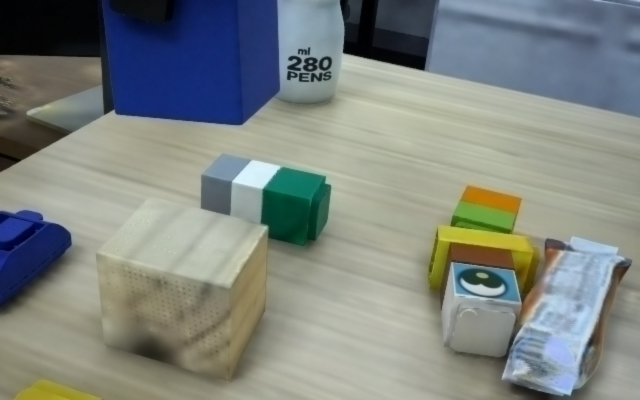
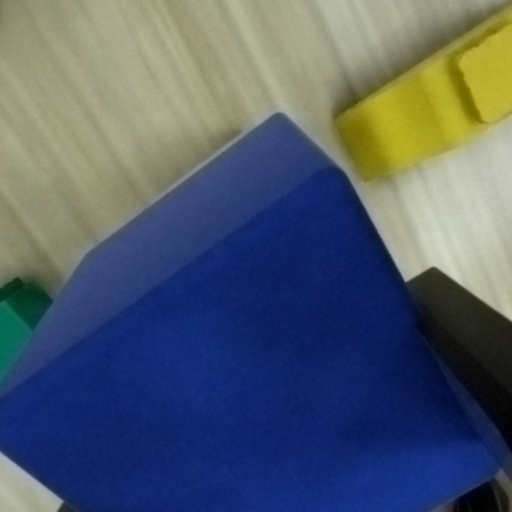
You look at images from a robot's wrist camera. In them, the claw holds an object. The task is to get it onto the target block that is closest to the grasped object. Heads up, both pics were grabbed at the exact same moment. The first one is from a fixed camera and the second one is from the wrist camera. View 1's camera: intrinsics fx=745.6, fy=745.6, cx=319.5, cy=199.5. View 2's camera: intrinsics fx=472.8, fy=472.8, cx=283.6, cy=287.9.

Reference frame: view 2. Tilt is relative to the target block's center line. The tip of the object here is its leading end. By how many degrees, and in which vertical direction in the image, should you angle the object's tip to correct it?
8° down

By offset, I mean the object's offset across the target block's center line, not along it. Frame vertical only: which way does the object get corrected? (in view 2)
Toward the bottom

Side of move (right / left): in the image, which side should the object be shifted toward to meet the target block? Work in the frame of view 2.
Right

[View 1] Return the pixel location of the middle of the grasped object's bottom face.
[201, 104]

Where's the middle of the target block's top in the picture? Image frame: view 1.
[186, 237]

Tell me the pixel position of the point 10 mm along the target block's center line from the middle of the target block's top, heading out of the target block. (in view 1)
[186, 218]

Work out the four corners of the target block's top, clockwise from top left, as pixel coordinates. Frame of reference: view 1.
[88, 250], [150, 195], [275, 225], [230, 288]

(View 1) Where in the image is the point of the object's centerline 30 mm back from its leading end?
[196, 28]

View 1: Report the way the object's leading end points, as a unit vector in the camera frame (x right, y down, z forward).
[0.00, 0.92, 0.40]

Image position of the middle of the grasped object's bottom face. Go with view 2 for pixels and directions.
[248, 281]

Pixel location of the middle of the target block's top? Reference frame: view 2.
[247, 246]

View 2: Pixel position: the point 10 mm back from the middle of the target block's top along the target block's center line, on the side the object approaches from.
[248, 252]

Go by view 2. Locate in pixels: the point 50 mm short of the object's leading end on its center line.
[270, 439]

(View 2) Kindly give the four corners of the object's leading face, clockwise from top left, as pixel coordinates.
[74, 246], [281, 108], [397, 310], [223, 411]

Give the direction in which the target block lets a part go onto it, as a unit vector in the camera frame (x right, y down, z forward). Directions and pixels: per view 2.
[-0.12, -0.30, 0.95]

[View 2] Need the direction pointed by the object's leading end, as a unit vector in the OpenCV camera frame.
[-0.13, -0.43, 0.90]

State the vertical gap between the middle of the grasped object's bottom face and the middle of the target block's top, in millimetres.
65.4 mm

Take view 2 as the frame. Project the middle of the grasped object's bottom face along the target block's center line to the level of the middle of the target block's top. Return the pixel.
[239, 229]

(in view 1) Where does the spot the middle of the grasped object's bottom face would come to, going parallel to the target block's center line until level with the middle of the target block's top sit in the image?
[199, 242]
